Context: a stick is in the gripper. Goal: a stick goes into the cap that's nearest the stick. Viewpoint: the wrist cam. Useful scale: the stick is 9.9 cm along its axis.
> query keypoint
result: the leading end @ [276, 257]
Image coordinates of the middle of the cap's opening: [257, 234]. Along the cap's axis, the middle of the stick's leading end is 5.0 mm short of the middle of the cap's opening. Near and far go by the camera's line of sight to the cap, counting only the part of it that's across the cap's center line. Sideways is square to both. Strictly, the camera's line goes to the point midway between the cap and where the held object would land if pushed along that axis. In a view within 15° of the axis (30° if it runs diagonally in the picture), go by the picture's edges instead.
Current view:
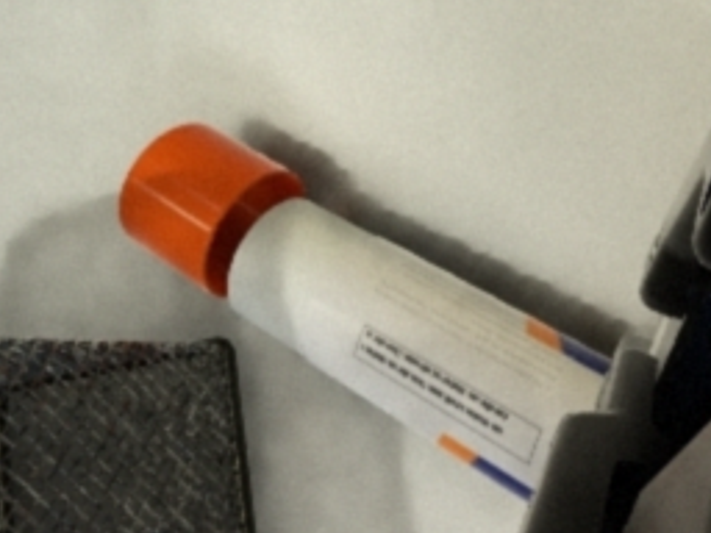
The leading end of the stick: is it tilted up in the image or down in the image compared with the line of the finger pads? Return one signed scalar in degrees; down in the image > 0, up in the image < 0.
1
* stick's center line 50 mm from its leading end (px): [486, 381]
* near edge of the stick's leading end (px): [244, 237]
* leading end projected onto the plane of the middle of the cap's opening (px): [258, 246]
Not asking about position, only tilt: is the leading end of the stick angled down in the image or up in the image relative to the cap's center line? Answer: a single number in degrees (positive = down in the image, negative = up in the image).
1
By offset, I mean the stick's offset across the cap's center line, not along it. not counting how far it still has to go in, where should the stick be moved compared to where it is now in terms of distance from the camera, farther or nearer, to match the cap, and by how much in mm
nearer, 2 mm
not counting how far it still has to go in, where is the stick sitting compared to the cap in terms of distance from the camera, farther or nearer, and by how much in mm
farther, 2 mm
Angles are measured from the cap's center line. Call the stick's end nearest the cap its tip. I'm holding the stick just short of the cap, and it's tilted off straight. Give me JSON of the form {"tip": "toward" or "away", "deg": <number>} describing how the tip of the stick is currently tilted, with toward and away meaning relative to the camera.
{"tip": "away", "deg": 4}
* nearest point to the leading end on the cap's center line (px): [276, 246]
